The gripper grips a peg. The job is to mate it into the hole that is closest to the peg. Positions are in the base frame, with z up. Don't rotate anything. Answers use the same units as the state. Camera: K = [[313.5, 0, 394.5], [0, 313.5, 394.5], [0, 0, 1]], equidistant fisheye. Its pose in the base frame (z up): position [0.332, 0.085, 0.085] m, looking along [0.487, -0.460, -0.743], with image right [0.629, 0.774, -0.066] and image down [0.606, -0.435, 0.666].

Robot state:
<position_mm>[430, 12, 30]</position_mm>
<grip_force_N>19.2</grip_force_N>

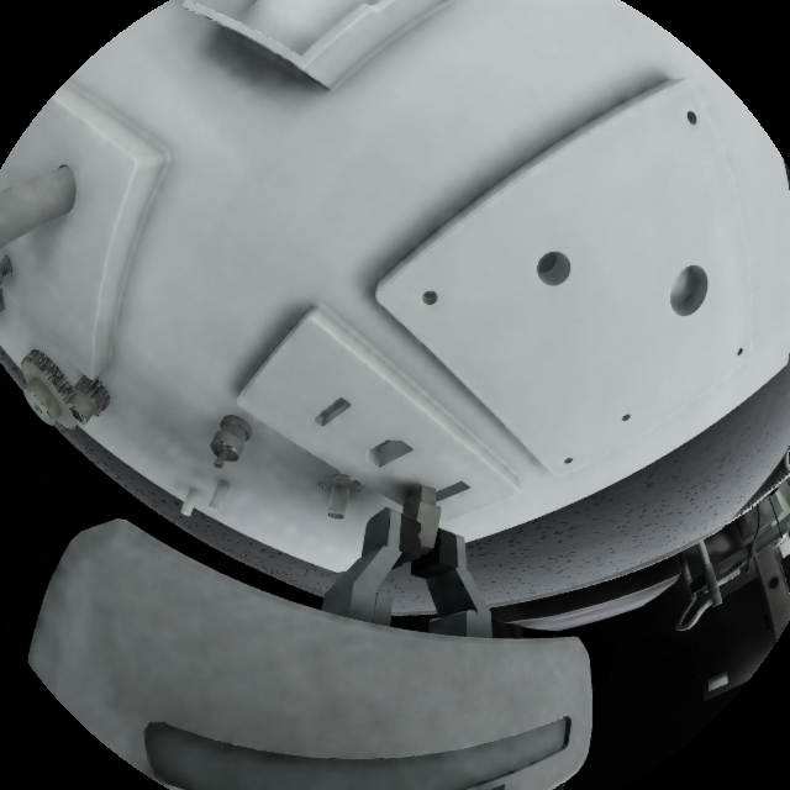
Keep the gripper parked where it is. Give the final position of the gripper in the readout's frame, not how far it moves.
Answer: [430, 12, 30]
